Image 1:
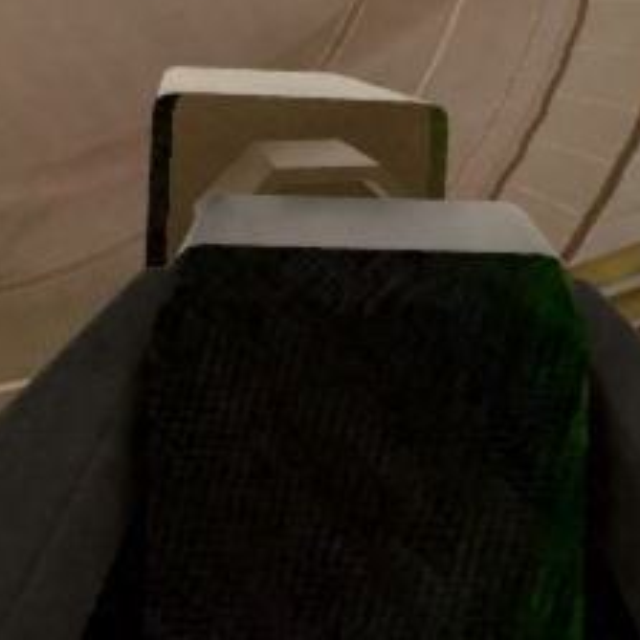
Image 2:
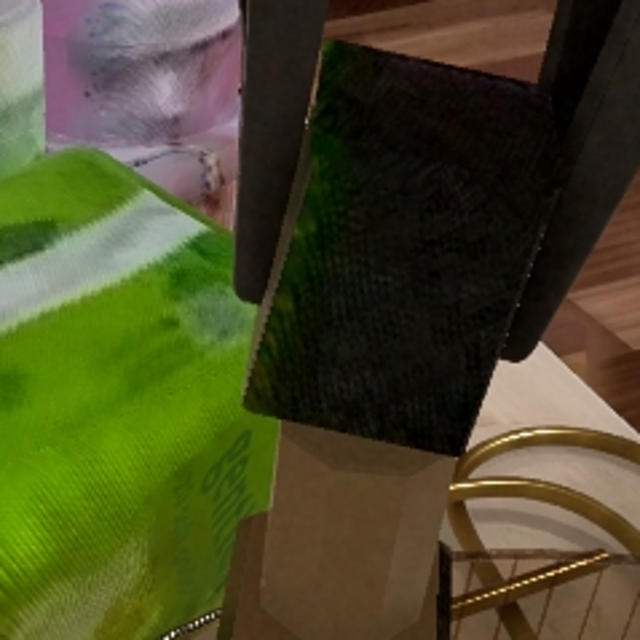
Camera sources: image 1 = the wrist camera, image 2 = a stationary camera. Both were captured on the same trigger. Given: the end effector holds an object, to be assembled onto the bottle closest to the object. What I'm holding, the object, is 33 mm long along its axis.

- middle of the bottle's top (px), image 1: (331, 294)
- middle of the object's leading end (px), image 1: (359, 383)
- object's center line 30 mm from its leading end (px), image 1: (365, 496)
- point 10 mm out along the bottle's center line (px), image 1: (346, 316)
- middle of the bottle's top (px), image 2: (368, 418)
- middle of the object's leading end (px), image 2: (357, 361)
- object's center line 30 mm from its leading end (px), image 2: (428, 138)
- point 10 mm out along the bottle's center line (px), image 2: (380, 350)
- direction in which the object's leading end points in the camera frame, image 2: [-0.15, 0.69, 0.70]
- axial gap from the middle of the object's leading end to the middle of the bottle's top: 4 mm
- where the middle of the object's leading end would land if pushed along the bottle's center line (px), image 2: (354, 385)
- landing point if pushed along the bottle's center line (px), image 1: (353, 373)
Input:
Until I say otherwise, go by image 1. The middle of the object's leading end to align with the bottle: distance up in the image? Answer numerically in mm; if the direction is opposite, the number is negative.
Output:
7
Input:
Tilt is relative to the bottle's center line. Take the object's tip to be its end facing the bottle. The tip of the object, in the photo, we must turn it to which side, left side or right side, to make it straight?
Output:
left
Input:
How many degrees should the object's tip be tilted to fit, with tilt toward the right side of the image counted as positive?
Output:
-7°
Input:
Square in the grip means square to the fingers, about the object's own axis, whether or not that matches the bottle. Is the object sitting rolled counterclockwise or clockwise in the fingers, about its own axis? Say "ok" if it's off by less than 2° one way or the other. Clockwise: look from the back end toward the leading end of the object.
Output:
ok
